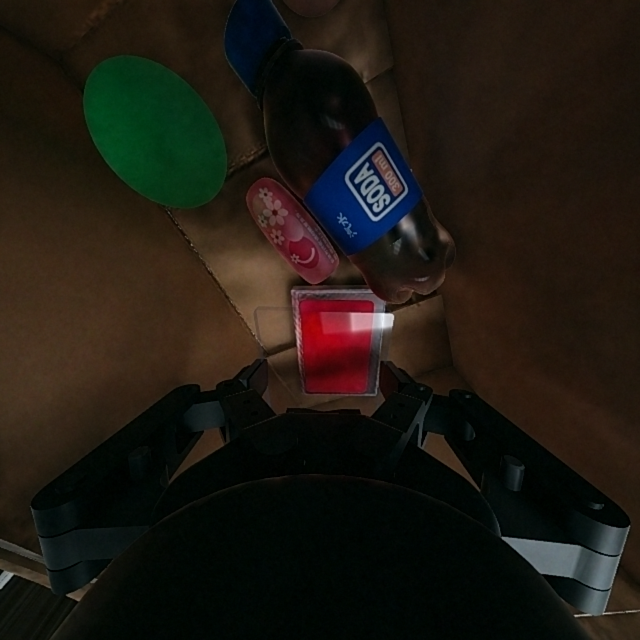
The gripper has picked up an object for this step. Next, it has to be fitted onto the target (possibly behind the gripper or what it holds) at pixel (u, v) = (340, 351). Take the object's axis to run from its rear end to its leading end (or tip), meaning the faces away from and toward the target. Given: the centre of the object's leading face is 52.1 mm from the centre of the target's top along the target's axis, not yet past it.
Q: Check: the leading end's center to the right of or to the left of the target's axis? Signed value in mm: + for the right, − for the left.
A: -14.6
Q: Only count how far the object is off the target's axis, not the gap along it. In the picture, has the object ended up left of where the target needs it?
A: Yes
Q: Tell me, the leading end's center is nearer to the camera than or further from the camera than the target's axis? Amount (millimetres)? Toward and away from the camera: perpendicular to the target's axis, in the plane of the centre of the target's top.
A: nearer, 7.7 mm
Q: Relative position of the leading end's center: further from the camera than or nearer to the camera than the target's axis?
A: nearer
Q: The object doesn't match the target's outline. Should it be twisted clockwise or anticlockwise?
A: anticlockwise
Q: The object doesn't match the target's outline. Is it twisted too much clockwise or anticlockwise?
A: clockwise
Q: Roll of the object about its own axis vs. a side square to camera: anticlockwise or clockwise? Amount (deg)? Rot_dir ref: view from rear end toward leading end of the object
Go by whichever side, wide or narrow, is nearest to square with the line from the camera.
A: clockwise, 1°
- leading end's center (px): (324,386)
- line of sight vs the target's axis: 37°
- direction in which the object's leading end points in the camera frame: [0.02, -0.46, 0.89]
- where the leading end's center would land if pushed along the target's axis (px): (324,345)
